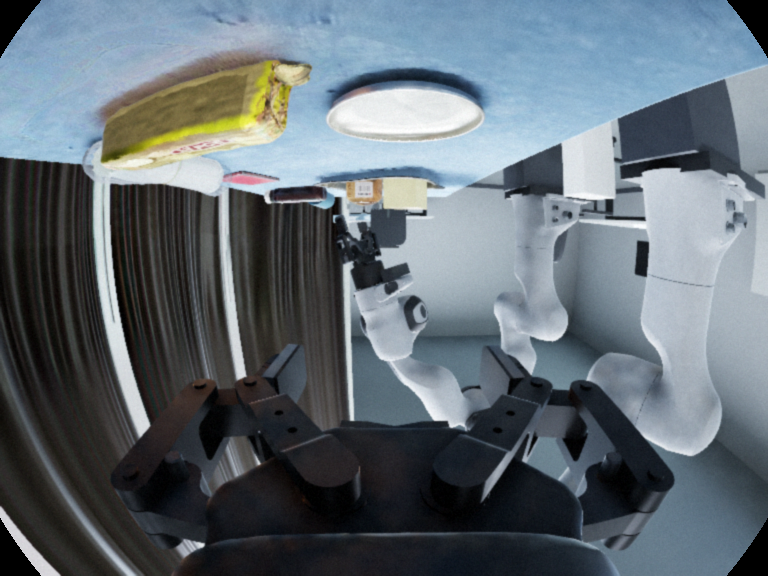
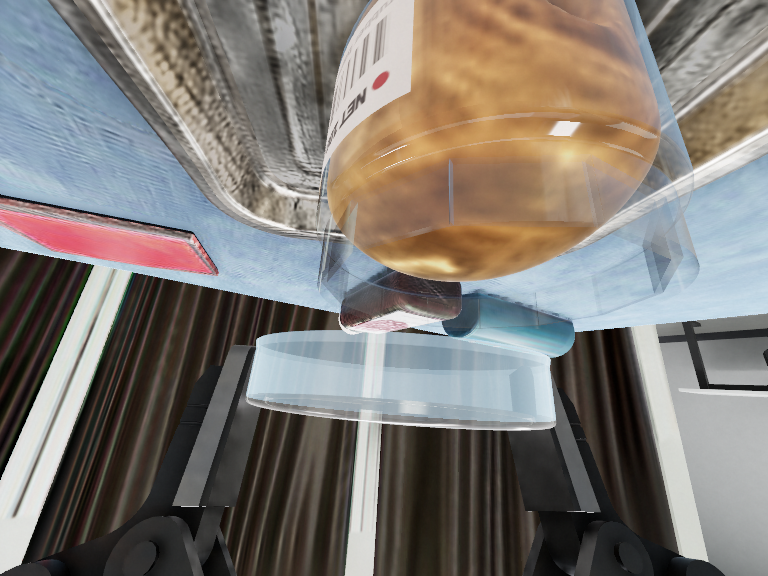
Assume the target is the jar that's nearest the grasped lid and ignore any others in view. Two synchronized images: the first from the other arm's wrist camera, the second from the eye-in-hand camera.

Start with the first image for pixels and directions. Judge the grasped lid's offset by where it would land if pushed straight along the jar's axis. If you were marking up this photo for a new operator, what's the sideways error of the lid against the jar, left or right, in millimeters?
Left, 27.8 mm
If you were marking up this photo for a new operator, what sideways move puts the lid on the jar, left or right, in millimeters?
Right, 27.8 mm
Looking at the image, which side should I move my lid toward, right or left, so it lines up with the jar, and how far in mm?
Right, 27.8 mm
